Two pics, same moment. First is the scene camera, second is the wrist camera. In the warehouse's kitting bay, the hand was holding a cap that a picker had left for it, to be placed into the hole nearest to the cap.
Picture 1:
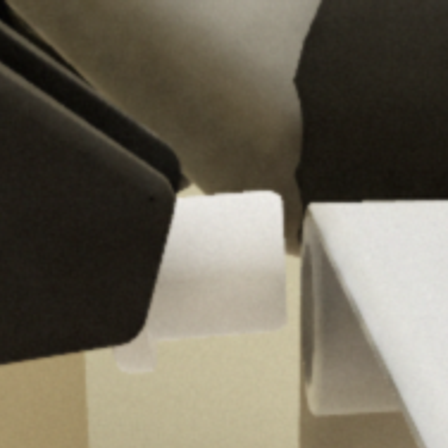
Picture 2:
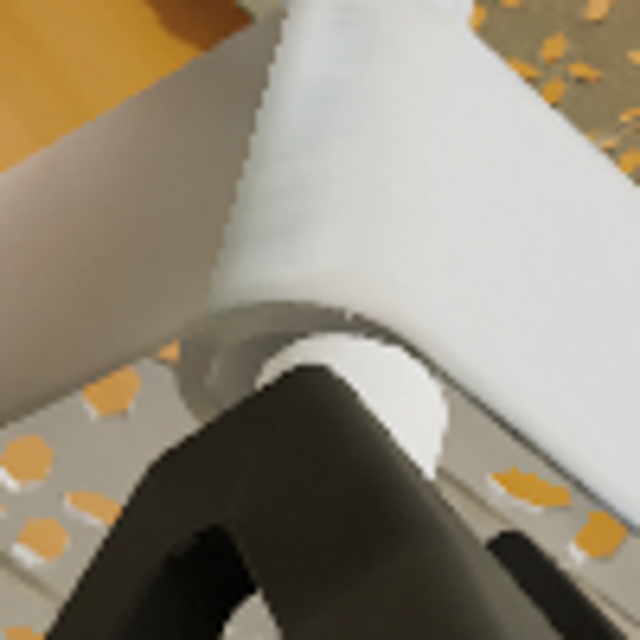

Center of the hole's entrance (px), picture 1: [309, 315]
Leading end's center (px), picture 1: [284, 260]
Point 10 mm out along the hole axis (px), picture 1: [200, 321]
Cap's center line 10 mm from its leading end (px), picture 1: [175, 269]
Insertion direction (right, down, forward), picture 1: [0.99, -0.03, -0.16]
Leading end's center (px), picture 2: [354, 392]
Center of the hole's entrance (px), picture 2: [304, 395]
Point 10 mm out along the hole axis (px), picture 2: [280, 507]
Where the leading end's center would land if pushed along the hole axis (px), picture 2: [359, 367]
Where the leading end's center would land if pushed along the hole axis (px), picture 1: [308, 259]

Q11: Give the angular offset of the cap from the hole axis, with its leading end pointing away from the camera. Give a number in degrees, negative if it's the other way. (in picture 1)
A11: -3

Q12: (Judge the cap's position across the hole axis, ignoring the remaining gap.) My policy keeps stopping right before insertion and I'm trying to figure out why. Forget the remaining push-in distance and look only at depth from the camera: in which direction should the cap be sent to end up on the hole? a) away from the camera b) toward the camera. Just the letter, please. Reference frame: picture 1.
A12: a

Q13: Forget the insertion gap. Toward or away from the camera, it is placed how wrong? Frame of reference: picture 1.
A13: Too much toward the camera

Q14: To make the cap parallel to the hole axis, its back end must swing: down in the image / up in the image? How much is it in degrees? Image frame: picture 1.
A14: Up, 1 degree

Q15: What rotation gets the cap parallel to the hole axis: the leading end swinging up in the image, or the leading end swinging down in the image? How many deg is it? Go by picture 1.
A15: Down, 1 degree
